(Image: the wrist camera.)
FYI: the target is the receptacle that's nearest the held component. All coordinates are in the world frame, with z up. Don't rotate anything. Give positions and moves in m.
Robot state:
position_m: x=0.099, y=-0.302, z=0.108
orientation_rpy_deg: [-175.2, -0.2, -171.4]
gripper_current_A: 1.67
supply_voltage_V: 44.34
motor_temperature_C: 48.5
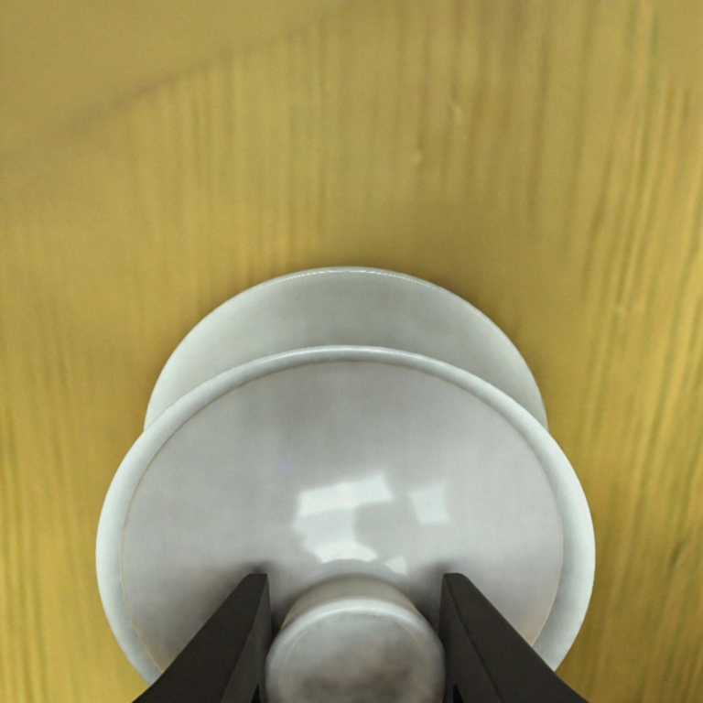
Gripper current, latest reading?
1.67 A

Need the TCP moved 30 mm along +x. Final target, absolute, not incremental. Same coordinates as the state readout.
x=0.129, y=-0.302, z=0.108
